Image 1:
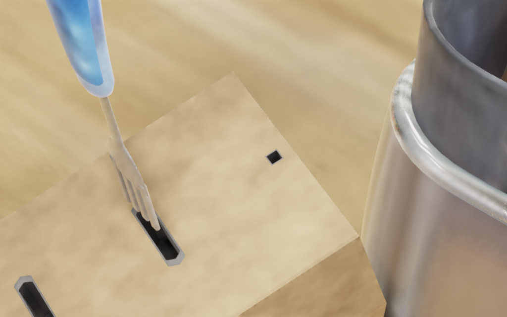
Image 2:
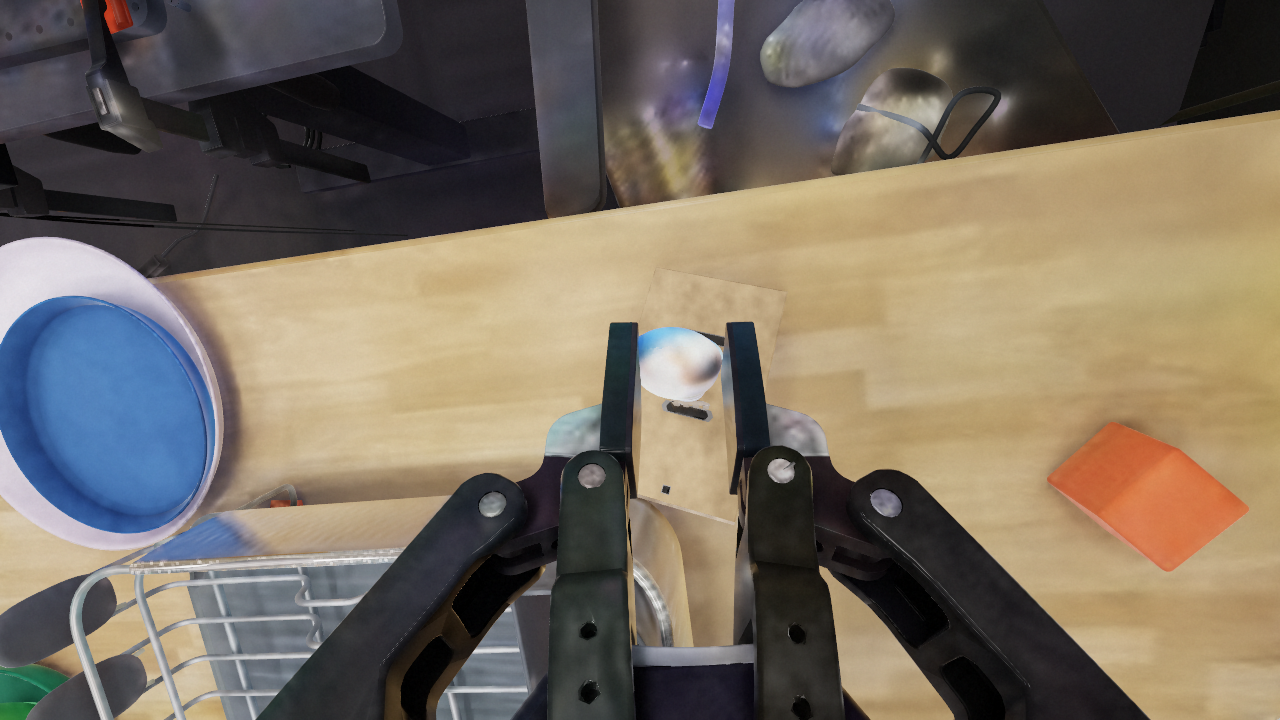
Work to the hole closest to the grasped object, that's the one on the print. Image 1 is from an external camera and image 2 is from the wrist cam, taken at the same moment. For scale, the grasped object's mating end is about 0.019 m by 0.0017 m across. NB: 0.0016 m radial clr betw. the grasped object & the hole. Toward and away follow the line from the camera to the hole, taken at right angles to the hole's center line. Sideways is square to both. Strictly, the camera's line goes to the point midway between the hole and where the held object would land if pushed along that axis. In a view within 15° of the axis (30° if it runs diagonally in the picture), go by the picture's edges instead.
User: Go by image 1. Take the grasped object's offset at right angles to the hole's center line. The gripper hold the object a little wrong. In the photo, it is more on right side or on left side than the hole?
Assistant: Left side
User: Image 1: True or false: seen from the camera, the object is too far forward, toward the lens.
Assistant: False
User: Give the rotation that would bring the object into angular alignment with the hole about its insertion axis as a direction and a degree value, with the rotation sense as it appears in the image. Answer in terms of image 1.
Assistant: clockwise 8 deg
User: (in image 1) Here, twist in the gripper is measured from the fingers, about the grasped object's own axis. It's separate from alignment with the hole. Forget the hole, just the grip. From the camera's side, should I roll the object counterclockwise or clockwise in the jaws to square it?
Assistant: counterclockwise
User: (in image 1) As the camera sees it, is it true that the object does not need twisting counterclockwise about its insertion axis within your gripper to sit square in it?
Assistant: No
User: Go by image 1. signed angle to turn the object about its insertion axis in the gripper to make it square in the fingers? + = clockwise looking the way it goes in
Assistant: -8°
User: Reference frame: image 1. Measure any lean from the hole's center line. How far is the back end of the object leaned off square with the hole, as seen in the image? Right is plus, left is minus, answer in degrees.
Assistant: 7°
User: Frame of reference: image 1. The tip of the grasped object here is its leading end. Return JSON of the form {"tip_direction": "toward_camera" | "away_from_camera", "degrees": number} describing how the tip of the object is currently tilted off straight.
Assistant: {"tip_direction": "toward_camera", "degrees": 4}
